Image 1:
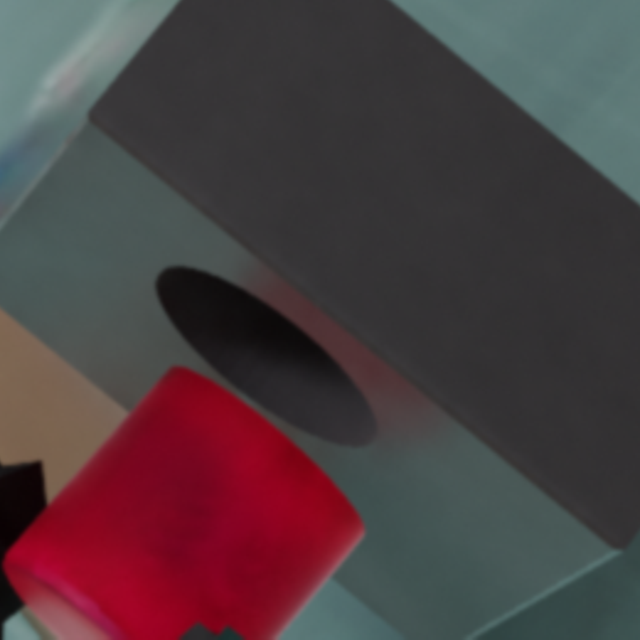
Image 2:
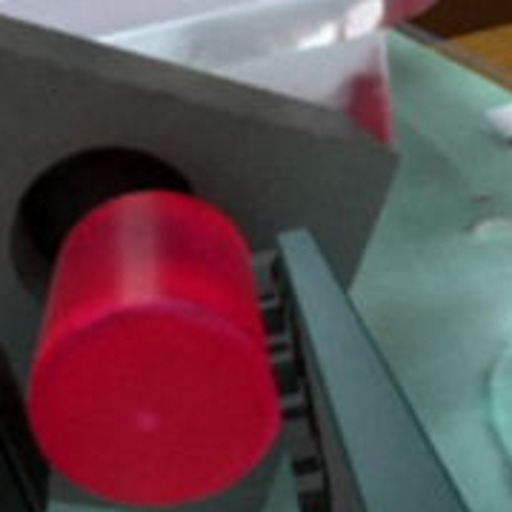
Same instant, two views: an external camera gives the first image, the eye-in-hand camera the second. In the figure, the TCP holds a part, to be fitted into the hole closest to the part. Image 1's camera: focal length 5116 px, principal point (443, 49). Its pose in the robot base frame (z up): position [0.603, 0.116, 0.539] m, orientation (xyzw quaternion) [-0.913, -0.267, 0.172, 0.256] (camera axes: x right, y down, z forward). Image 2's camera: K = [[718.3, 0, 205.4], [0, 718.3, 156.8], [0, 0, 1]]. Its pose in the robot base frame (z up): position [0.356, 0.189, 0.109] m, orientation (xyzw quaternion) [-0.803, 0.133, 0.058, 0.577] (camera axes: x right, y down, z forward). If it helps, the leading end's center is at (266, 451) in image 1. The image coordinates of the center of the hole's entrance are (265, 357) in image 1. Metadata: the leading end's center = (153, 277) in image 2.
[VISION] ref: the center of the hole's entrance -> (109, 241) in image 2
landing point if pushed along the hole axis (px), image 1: (310, 396)

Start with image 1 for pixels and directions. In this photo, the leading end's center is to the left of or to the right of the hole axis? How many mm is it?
right, 7 mm
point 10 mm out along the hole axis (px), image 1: (211, 425)
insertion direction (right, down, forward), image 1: [0.58, -0.73, 0.38]

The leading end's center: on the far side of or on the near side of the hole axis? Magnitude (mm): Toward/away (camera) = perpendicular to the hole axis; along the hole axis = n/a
far side, 1 mm
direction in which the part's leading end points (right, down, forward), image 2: [-0.07, -0.39, 0.92]
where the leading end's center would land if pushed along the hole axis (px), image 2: (149, 254)
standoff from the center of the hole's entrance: 8 mm
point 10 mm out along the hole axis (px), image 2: (110, 269)

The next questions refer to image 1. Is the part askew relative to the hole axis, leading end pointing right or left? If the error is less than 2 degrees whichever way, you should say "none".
right

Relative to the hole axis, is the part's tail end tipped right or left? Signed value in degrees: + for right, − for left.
-3

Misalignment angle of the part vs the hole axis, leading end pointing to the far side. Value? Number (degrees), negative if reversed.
-6

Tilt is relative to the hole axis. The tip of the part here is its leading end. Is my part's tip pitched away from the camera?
No.
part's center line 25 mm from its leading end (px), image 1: (118, 621)
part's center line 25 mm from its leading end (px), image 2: (153, 395)

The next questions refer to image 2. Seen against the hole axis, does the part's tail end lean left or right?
left
